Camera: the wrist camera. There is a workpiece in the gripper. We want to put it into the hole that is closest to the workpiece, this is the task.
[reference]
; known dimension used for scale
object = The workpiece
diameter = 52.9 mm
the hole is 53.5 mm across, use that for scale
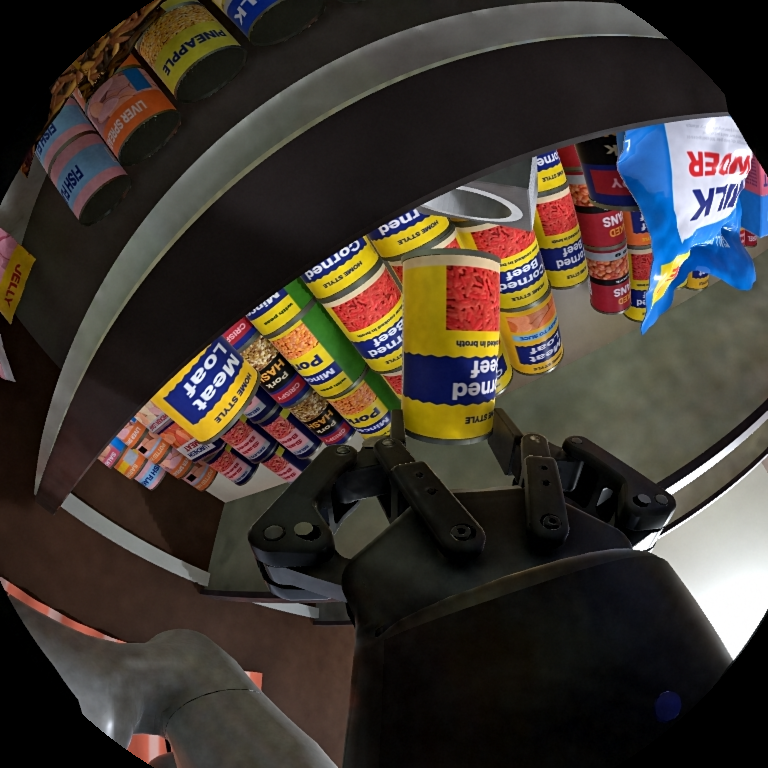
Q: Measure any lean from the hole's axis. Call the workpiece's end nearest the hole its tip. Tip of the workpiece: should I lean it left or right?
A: Right.

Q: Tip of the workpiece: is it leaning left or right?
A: Left.

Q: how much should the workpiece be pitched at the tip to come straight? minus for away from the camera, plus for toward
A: +7.2°

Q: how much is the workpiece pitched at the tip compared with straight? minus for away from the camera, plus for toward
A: -7.2°

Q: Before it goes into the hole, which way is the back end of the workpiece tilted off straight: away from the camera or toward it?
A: The back end is tilted 7.2° toward the camera.
